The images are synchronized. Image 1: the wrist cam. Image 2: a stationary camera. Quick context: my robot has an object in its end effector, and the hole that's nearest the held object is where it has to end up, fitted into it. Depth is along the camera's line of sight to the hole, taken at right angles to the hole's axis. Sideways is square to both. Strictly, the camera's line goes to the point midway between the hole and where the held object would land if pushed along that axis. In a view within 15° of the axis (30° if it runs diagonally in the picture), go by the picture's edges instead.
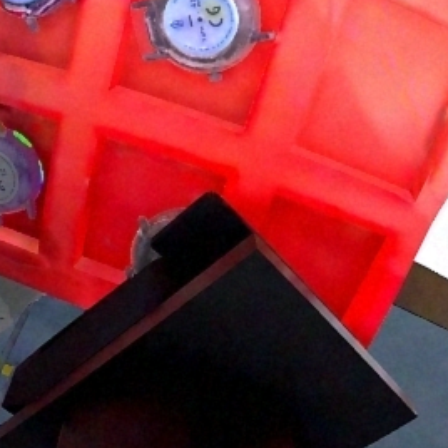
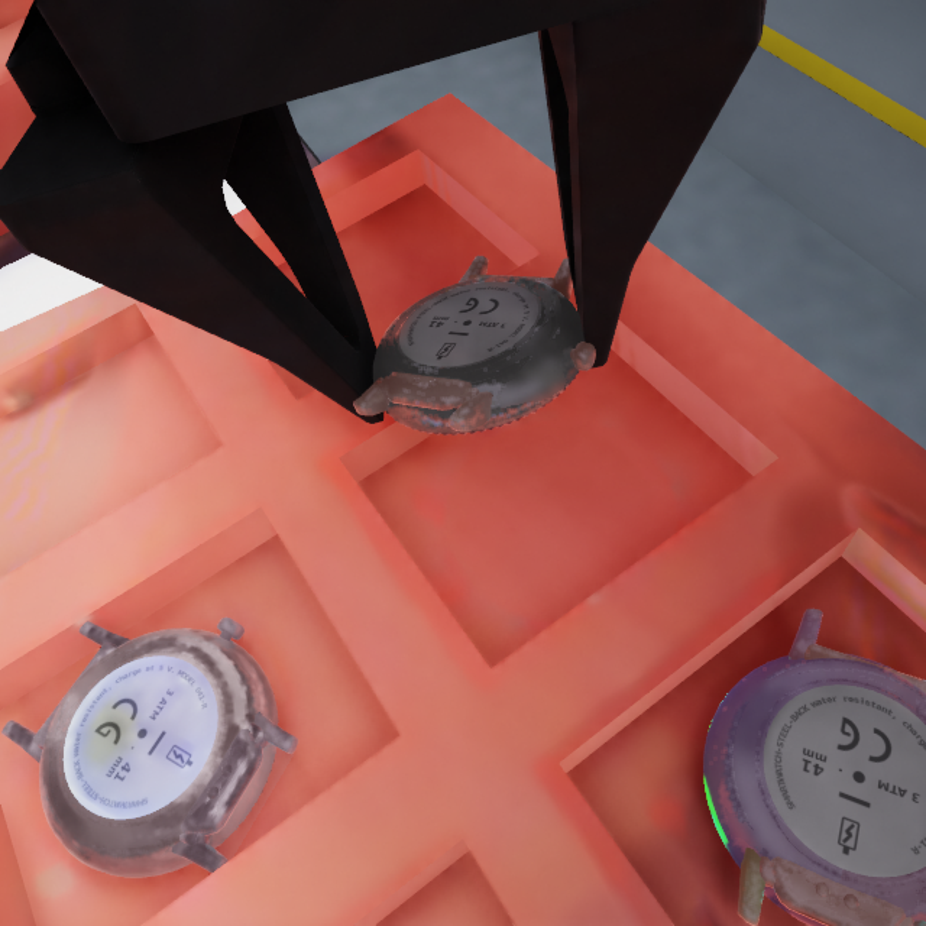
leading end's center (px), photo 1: (183, 250)
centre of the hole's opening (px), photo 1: (143, 226)
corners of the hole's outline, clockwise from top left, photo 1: (98, 133), (229, 176), (183, 307), (72, 268)
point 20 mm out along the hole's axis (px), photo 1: (130, 248)
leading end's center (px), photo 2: (481, 367)
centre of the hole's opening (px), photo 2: (549, 458)
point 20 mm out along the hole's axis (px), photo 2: (545, 397)
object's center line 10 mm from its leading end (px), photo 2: (469, 326)
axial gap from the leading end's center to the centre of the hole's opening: 10.3 mm
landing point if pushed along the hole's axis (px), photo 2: (486, 398)
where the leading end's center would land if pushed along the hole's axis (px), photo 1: (188, 239)
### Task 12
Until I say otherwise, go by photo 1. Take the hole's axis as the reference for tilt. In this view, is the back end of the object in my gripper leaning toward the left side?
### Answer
No
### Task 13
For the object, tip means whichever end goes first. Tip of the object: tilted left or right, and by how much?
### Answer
Left by 16°
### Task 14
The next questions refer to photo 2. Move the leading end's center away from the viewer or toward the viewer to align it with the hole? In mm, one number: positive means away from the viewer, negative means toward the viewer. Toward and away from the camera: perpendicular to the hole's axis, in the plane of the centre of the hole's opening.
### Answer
-16.6
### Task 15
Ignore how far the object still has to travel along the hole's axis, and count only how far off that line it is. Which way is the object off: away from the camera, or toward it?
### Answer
away
